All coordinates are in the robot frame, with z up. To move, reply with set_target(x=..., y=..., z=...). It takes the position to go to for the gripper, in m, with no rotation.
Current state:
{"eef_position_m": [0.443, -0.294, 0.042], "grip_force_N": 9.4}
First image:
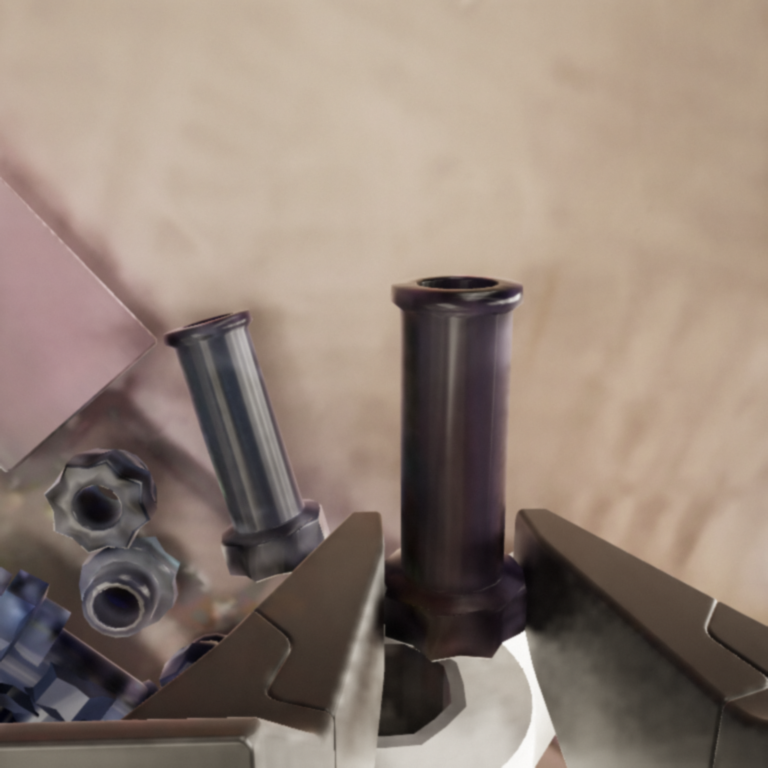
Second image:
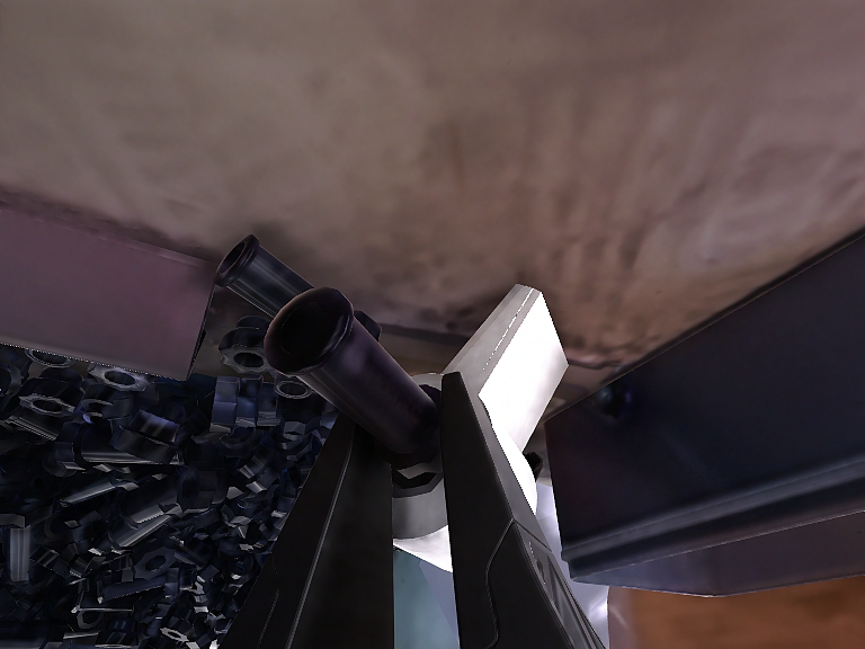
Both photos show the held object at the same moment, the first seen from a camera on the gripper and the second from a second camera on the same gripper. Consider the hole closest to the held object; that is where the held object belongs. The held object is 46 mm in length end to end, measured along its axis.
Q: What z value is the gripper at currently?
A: 0.042
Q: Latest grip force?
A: 9.4 N
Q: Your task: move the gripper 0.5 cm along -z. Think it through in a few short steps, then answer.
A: Now at [0.443, -0.294, 0.042]
Move by [0.000, 0.000, -0.005]
x: 0.443 + 0.000 = 0.443
y: -0.294 + 0.000 = -0.294
z: 0.042 - 0.005 = 0.037
So: set_target(x=0.443, y=-0.294, z=0.037)
